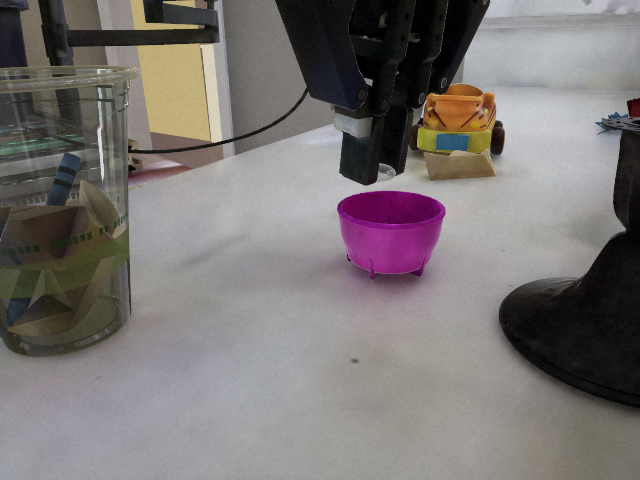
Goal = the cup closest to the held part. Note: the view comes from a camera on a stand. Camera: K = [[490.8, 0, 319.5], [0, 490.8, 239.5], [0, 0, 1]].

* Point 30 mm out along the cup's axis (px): (393, 152)

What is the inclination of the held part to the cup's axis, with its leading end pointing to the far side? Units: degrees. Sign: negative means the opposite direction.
0
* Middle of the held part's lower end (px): (376, 177)
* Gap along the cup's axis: 14.1 mm
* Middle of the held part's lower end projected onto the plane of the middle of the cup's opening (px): (375, 201)
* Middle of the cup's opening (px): (390, 206)

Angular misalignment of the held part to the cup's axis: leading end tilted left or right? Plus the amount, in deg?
0°

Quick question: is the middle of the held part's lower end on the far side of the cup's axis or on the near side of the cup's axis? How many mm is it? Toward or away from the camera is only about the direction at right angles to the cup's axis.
Far side, 7.2 mm
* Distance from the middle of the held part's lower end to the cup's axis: 11.1 mm
